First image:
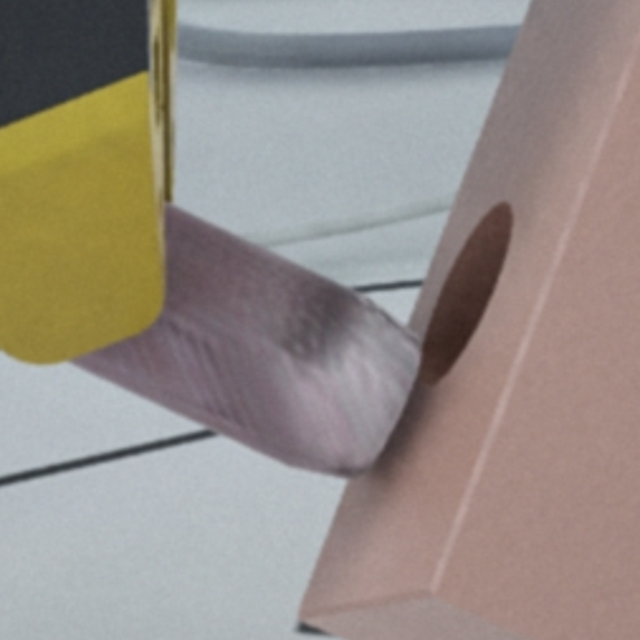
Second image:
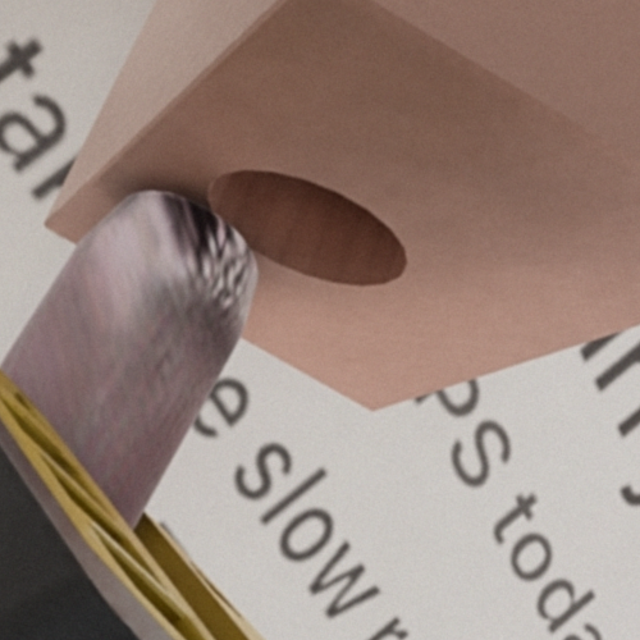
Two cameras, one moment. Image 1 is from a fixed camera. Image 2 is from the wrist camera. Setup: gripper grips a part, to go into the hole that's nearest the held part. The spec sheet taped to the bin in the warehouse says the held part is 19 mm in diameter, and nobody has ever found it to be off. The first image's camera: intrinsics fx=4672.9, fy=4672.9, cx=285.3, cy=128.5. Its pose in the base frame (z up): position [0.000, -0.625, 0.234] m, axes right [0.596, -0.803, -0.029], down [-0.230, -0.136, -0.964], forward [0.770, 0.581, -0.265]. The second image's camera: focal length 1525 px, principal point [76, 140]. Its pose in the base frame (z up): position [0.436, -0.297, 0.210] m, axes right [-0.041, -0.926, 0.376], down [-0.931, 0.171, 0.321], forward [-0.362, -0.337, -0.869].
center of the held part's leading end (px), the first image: [400, 415]
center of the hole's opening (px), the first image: [465, 294]
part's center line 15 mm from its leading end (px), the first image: [268, 353]
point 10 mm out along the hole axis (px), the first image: [378, 255]
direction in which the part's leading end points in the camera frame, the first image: [0.90, 0.43, 0.07]
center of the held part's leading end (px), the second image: [195, 230]
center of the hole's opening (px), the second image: [305, 230]
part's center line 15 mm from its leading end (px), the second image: [127, 343]
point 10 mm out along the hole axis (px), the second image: [268, 318]
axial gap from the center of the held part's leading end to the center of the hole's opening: 0 mm
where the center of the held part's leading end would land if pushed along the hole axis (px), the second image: [196, 229]
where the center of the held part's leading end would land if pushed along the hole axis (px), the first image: [401, 416]
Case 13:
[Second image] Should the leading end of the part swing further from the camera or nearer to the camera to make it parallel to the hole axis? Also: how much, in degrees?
nearer, 5°
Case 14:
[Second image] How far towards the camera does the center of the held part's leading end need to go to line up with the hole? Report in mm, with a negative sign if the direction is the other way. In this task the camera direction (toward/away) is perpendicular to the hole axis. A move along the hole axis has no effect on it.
11
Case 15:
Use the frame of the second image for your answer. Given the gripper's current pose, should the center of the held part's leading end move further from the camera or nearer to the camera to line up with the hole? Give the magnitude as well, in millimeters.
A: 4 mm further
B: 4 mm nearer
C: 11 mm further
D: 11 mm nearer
D
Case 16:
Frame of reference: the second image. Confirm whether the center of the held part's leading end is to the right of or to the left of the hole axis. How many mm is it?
left, 10 mm
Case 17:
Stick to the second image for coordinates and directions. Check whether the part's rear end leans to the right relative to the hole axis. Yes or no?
no
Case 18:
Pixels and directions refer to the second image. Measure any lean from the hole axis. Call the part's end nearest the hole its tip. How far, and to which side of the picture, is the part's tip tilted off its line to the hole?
6° to the right
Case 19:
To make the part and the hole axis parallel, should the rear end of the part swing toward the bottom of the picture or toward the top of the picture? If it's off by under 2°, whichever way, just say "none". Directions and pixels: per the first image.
none
